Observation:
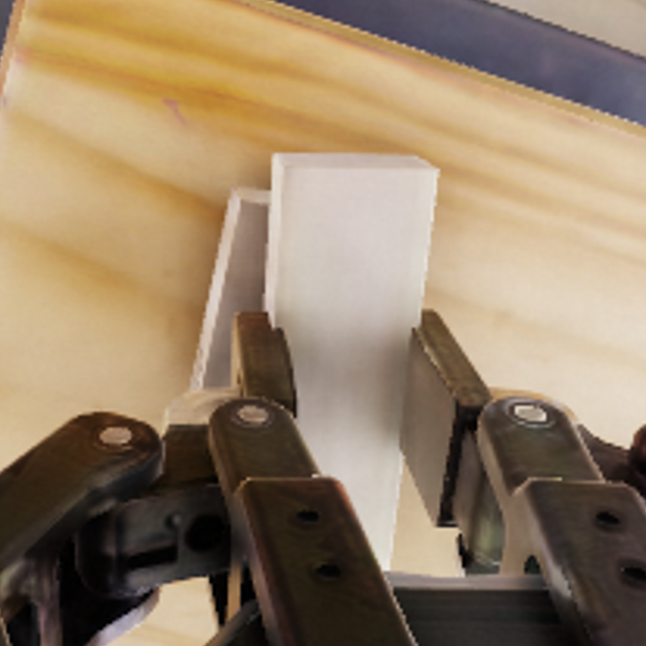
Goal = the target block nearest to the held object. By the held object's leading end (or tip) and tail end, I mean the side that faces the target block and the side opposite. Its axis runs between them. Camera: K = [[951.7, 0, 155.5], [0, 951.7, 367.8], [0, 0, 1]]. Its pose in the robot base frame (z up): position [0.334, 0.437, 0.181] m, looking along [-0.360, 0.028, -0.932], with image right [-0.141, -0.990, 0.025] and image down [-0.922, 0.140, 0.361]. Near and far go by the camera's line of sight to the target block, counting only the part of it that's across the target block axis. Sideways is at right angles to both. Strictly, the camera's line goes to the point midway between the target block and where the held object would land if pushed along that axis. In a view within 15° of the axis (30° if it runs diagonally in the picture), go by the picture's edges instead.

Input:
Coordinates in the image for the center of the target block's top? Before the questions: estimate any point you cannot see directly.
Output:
(262, 404)

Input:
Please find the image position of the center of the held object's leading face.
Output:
(326, 358)

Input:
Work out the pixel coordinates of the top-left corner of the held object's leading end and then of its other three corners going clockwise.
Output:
(273, 152), (416, 154), (372, 535), (250, 532)

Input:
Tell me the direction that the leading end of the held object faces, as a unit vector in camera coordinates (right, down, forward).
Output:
[0.01, -0.36, 0.93]

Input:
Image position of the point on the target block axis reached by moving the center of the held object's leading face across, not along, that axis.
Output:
(263, 407)

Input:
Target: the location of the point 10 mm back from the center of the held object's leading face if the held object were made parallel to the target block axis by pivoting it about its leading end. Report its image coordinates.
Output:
(337, 378)

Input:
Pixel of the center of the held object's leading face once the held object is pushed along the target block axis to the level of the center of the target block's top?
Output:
(325, 356)

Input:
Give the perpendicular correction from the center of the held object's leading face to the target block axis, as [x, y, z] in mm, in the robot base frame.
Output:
[-8.1, 12.7, 0.0]

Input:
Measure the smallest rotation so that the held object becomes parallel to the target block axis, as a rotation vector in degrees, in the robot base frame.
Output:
[2, 0, 0]

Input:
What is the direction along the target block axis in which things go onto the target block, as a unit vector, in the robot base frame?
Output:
[0.00, 0.00, -1.00]

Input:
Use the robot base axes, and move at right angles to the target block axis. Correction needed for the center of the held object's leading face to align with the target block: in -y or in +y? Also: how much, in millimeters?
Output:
+y, 13 mm

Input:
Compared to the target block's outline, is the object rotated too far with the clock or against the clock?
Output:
against

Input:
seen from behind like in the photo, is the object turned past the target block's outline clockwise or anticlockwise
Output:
anticlockwise

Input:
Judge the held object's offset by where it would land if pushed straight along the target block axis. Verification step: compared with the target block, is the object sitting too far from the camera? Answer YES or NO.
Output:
NO

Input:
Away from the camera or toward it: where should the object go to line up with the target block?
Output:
Away from it

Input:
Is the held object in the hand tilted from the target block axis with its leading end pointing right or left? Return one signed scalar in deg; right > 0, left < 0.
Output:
1.9

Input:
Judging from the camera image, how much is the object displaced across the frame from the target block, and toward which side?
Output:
14 mm toward the right

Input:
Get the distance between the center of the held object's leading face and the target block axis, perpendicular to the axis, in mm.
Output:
15 mm
